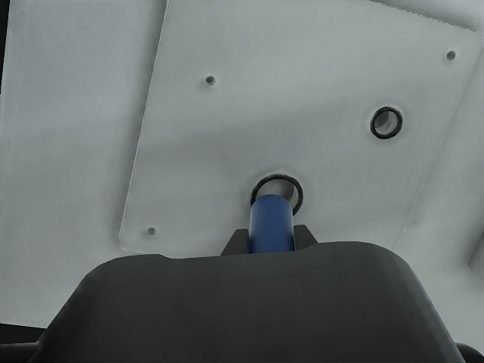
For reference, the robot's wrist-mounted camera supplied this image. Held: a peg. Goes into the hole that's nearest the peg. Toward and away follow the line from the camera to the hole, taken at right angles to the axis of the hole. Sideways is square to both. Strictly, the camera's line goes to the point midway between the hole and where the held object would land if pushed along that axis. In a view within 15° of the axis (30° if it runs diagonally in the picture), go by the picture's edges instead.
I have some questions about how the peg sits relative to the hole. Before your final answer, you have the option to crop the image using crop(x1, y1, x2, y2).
crop(170, 170, 300, 300)
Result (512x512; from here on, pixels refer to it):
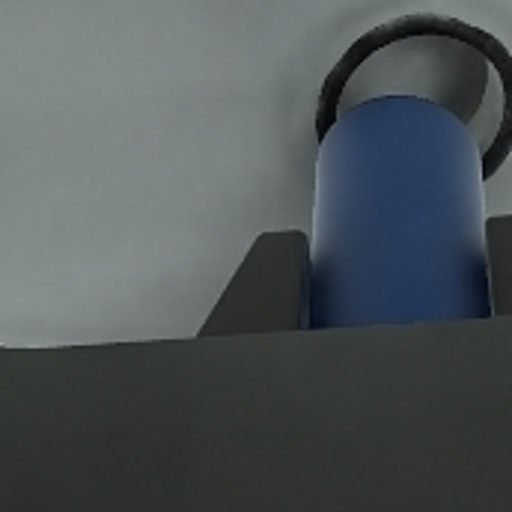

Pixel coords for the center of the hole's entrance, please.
(421, 114)

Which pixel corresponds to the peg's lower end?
(398, 166)

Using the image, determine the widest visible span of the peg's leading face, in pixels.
164

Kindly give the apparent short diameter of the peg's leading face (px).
145

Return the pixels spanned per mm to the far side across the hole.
9.0

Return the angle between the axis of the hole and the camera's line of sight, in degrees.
29

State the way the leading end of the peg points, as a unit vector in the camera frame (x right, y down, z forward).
[0.04, -0.41, 0.91]

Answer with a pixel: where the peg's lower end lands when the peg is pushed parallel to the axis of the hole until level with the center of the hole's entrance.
(386, 139)

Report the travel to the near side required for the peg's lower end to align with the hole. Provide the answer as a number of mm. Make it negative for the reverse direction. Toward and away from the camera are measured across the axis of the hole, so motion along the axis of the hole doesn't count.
1.0

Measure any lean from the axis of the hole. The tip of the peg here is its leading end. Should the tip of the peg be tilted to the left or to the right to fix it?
The tip should be tilted to the left.
